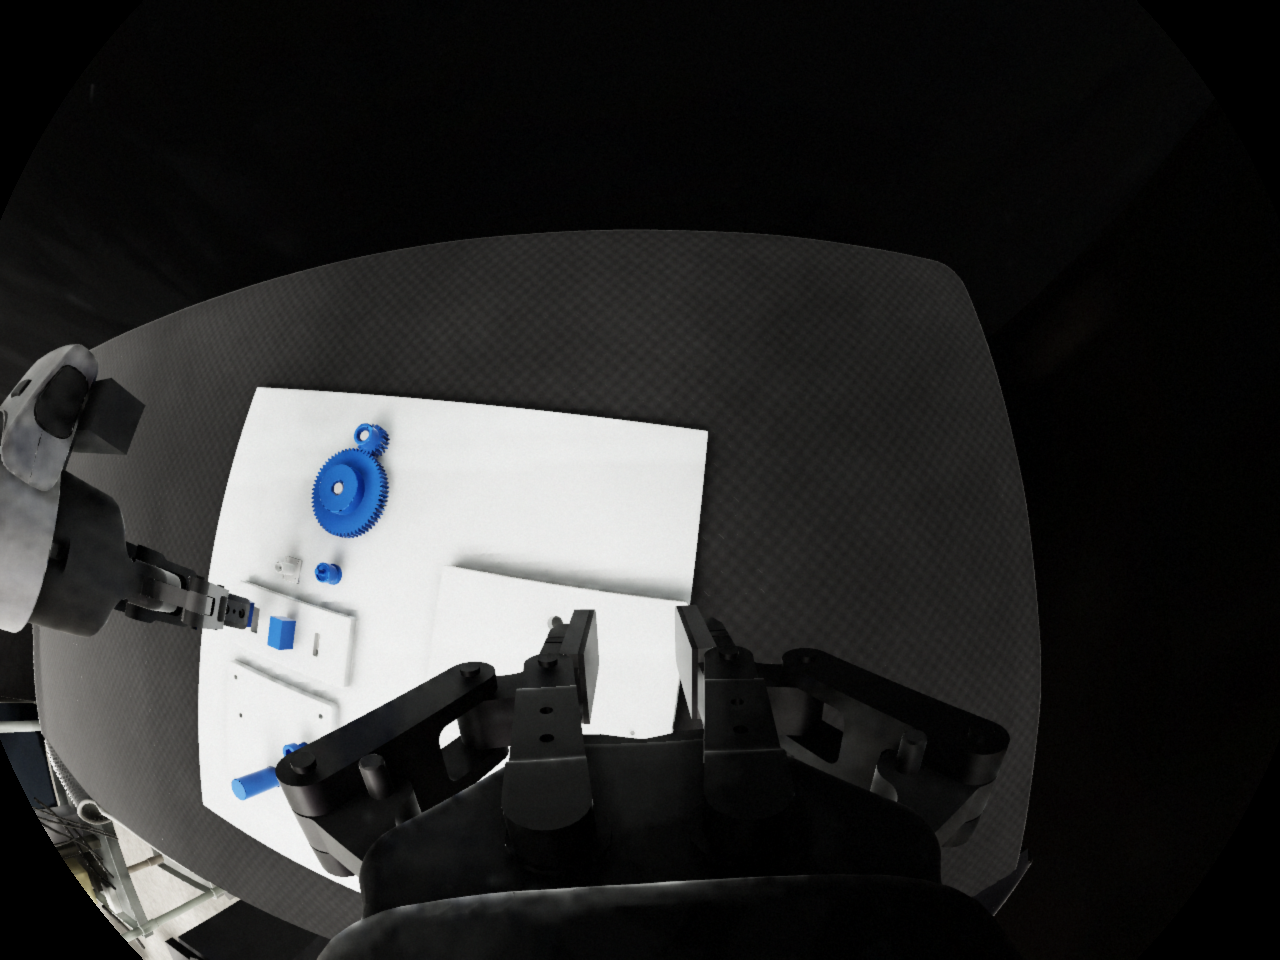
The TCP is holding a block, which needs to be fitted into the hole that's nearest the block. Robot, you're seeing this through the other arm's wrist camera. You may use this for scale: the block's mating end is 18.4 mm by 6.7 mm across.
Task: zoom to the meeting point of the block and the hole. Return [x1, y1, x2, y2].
[210, 580, 310, 680]
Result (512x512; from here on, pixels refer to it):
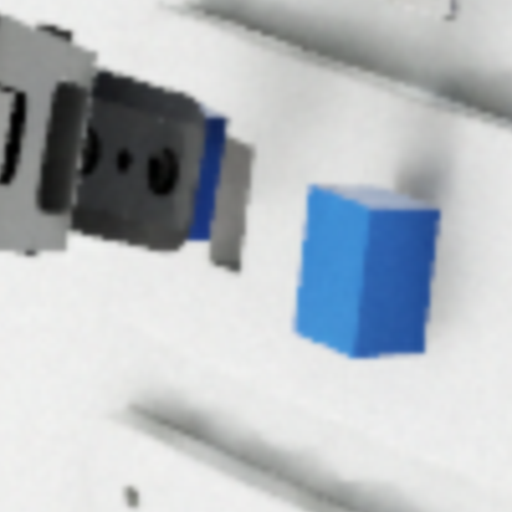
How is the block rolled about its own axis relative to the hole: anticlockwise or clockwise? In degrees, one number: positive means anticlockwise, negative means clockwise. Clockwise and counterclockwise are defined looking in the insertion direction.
-4
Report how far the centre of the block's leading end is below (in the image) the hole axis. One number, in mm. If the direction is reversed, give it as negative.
-4.5
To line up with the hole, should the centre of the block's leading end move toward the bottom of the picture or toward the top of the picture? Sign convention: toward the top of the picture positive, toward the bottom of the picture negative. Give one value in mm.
-4.5
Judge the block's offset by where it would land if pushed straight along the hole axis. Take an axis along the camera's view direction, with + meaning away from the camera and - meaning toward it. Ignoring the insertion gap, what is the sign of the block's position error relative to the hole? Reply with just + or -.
-
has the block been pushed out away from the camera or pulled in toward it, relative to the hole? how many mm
pulled in toward the camera, 4.4 mm
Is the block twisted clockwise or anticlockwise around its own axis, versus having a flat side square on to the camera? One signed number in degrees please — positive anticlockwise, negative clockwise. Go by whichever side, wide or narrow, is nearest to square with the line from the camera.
-17
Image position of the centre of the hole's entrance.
[230, 204]
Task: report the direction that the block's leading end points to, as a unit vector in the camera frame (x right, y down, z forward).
[-0.03, 0.25, 0.97]
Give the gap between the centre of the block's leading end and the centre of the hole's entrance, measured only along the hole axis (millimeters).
9.9 mm
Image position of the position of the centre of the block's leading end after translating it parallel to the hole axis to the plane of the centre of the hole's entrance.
[248, 174]
